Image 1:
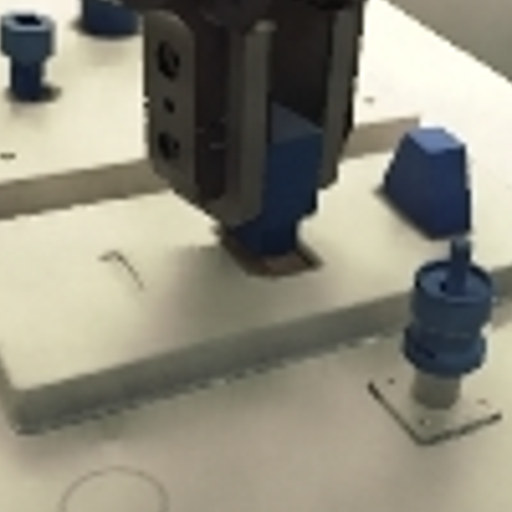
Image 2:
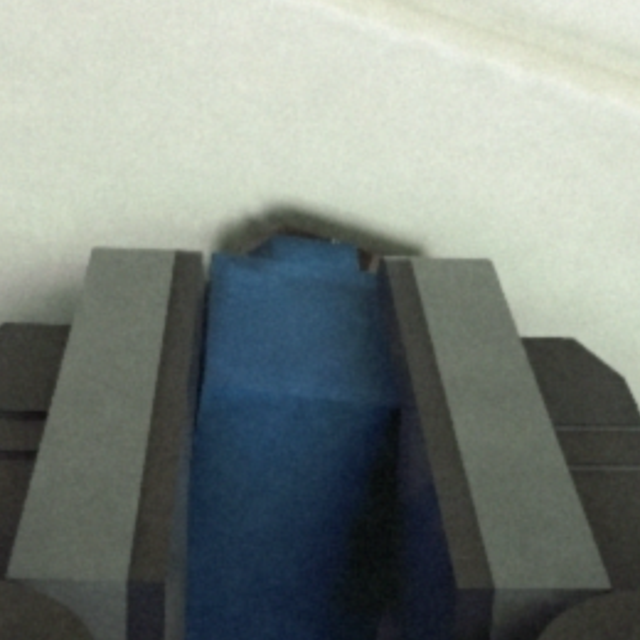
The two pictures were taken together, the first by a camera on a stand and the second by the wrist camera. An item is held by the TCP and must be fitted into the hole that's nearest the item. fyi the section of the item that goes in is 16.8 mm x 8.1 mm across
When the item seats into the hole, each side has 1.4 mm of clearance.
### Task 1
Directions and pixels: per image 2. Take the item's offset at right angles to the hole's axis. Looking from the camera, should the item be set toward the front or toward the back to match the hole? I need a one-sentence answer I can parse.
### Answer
It should be set toward the back.

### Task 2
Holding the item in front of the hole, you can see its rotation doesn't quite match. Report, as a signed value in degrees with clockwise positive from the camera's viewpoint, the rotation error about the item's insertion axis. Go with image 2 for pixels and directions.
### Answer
-10 degrees

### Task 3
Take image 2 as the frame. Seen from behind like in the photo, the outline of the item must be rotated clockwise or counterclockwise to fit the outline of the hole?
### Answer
clockwise
